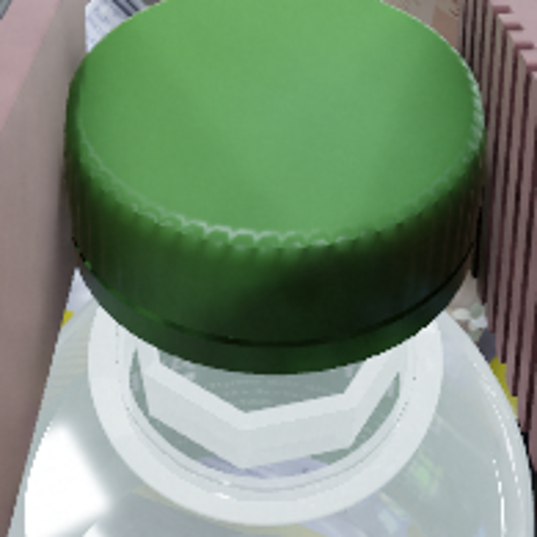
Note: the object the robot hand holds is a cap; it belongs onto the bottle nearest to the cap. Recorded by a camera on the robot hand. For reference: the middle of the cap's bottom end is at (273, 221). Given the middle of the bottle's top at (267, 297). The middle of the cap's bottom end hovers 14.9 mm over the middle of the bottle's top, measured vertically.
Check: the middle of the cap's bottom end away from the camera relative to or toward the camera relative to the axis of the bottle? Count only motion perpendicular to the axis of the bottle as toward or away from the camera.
toward
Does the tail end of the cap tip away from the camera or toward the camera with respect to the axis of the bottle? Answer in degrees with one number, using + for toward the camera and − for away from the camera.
-15
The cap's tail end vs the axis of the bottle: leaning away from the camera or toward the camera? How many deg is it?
away, 15 deg
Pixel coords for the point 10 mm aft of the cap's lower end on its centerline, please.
(274, 114)
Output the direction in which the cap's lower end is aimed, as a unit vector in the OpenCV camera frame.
[-0.02, 0.70, 0.72]
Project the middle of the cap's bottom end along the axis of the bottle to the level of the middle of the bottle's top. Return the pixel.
(269, 317)
